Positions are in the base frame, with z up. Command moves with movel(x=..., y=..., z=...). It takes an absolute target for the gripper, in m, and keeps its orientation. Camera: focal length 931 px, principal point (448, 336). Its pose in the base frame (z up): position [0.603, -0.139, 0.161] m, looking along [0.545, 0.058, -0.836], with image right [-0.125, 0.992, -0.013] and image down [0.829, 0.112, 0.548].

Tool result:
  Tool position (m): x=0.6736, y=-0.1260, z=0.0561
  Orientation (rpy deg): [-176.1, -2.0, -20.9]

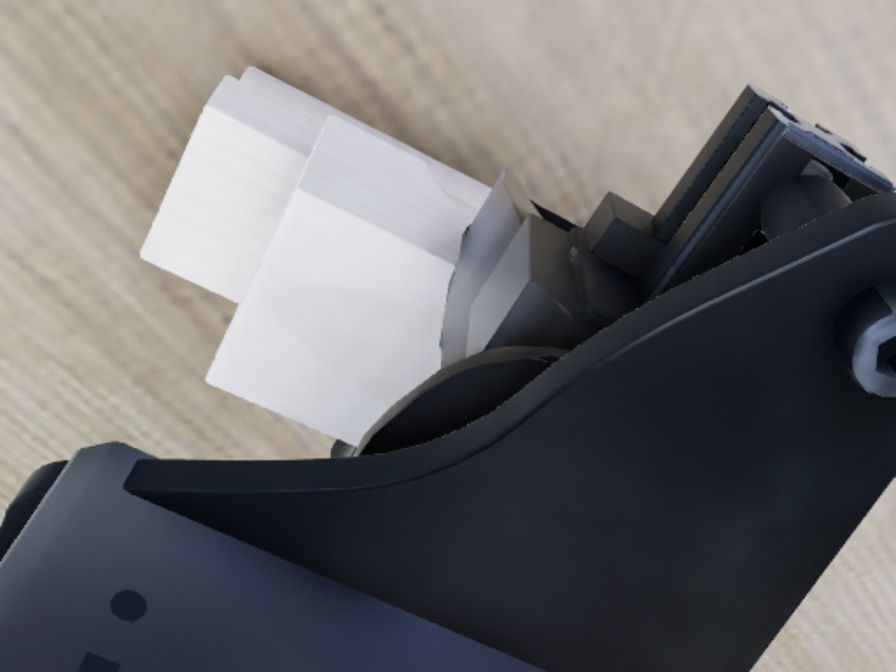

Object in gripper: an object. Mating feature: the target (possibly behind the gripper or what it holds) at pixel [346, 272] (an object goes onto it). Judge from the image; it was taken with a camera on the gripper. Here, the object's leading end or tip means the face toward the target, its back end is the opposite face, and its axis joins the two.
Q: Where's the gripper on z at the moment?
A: 0.0561
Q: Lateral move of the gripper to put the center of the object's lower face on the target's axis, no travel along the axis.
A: movel(x=0.6773, y=-0.1461, z=0.0561)
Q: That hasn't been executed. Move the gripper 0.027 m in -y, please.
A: movel(x=0.6736, y=-0.1530, z=0.0561)
